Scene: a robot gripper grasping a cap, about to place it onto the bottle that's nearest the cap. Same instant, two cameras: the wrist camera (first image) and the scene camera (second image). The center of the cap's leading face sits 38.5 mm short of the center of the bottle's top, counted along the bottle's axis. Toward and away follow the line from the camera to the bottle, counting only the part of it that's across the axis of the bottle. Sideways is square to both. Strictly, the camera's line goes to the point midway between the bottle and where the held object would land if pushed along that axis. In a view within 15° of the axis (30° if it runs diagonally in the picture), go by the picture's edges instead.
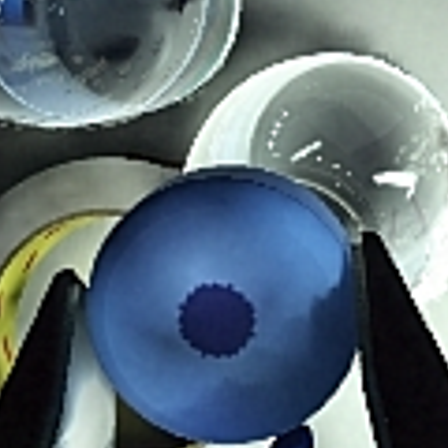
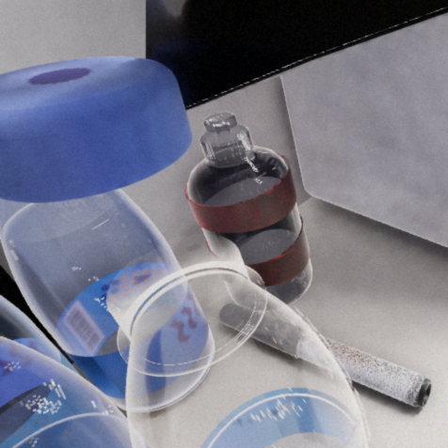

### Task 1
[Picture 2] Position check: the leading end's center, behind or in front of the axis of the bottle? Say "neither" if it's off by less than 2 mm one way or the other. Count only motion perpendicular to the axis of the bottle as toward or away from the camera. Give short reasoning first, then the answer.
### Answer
Picture 2: leading end at (97, 154), bottle at (193, 308)
Picture 1: leading end at (233, 291), bottle at (290, 254)
Let g be the gap along the axis, d the offset away from picture 2's camera, and s the offset to the right in picture 2
s ≈ -2.4 mm
In picture 2 it looks 31.1 mm out along the axis: 0.76 g + 0.65 d + 0.01 s = 31.1
In picture 1 it looks 7.6 mm out along the axis: 0.24 g - 0.86 d - 0.44 s = 7.6
Solving: g = 38.3 mm, d = 3.1 mm
Answer: behind

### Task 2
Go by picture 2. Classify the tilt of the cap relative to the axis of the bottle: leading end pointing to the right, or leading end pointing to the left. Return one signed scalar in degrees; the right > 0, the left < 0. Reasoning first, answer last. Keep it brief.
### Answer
Leading end at (97, 154)
10 mm back along its center line: (71, 96)
If it were straight, that would be at (66, 97)
The difference has a component of 4.8 px to the right
At about 7.26 px/mm, that's 4.8 / 7.26 = 0.7 mm
Its tail end leans asin(0.7 / 10) = 4° that way, so its leading end points to the left
Answer: -4
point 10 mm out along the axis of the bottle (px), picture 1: (282, 268)
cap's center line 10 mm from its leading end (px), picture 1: (222, 315)
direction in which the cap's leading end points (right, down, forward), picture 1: [0.10, -0.20, 0.97]
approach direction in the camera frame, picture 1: [0.16, -0.17, 0.97]
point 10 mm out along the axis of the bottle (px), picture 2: (177, 276)
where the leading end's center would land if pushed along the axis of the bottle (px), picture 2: (179, 306)
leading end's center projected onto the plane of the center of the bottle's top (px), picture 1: (277, 234)
